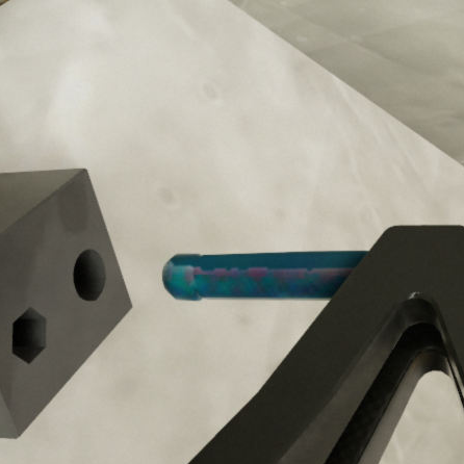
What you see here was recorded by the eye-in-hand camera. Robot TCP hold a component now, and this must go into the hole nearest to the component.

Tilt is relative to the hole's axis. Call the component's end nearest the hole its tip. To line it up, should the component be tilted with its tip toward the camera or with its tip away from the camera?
Tilt it 5° with its tip away from the camera.

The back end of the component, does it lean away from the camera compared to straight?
Yes
